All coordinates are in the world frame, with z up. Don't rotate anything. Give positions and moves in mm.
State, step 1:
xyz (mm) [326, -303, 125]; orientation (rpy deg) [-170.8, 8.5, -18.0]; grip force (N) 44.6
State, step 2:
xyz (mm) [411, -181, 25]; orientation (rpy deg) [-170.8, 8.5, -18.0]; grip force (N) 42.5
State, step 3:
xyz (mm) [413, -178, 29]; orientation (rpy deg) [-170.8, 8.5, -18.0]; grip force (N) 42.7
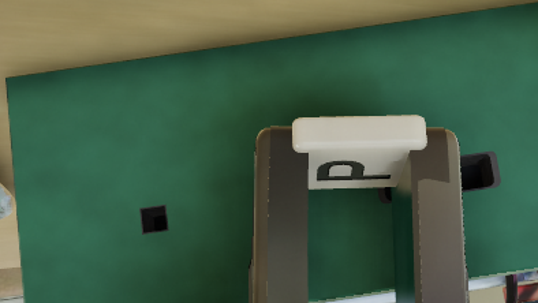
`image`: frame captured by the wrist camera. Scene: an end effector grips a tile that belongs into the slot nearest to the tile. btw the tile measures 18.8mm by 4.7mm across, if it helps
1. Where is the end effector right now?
[413, -178, 29]
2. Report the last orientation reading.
[-170.8, 8.5, -18.0]
